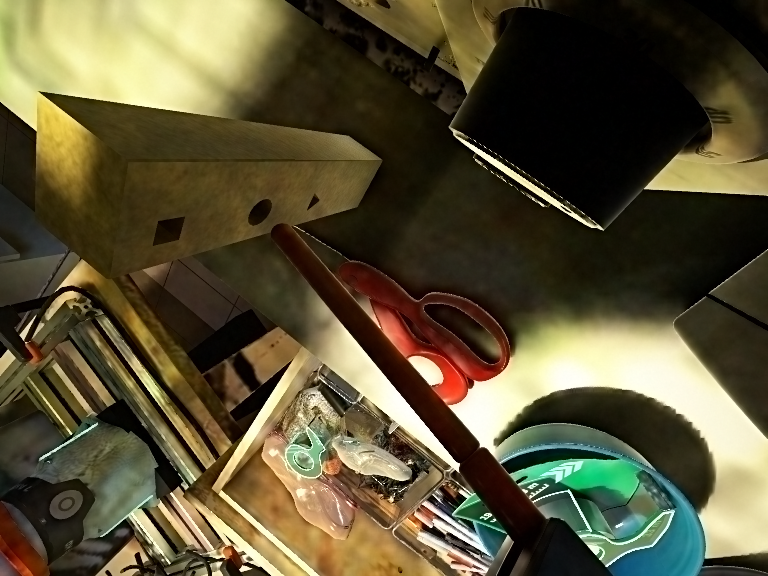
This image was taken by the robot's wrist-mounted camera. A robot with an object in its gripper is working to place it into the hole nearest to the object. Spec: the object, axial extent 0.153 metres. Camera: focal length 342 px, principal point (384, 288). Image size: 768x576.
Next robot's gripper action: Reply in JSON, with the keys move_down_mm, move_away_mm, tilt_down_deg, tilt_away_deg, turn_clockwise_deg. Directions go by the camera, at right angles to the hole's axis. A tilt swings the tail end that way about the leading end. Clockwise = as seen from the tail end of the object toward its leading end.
{"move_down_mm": -1.1, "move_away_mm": -4.0, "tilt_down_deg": -10, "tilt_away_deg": 16, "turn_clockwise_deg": 0}
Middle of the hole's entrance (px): (260, 212)
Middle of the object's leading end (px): (279, 230)
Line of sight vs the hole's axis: 62.0°
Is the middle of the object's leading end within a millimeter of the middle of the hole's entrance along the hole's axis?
No
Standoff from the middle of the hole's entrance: 0.0083 m
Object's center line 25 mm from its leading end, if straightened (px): (328, 268)
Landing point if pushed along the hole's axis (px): (262, 217)
